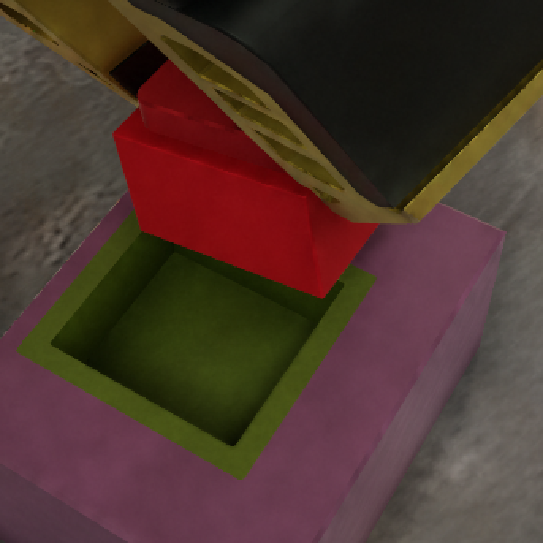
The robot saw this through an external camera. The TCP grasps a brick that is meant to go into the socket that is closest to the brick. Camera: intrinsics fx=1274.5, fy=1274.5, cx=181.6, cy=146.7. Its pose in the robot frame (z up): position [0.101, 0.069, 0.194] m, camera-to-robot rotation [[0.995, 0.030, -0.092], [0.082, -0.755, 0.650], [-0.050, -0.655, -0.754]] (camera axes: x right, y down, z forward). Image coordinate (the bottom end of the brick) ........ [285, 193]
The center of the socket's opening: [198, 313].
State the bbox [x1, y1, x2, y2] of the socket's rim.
[48, 198, 345, 448]
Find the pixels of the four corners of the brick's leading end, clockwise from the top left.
[254, 103], [431, 155], [323, 300], [139, 230]
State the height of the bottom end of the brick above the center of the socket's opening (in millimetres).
13.6 mm
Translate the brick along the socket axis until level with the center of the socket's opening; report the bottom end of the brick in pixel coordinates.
[284, 247]
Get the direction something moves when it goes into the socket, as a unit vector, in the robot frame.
[0.00, 0.00, -1.00]
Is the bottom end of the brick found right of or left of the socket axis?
right
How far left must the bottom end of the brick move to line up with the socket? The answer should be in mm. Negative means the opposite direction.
13.3
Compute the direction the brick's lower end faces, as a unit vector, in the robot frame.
[0.15, -0.13, -0.98]
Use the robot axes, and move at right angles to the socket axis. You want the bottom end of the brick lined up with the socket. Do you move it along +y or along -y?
-y
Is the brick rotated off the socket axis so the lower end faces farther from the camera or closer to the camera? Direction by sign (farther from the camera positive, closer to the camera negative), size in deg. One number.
-8
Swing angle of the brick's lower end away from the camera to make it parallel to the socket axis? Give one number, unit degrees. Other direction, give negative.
8
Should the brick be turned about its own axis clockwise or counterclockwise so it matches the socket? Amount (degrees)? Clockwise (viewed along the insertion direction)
counterclockwise, 1°
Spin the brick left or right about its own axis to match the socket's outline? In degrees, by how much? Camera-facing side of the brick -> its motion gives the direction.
right, 1°
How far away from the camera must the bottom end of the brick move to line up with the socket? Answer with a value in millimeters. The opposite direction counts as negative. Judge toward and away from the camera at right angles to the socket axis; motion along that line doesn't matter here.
-11.9
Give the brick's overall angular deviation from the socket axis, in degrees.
12°
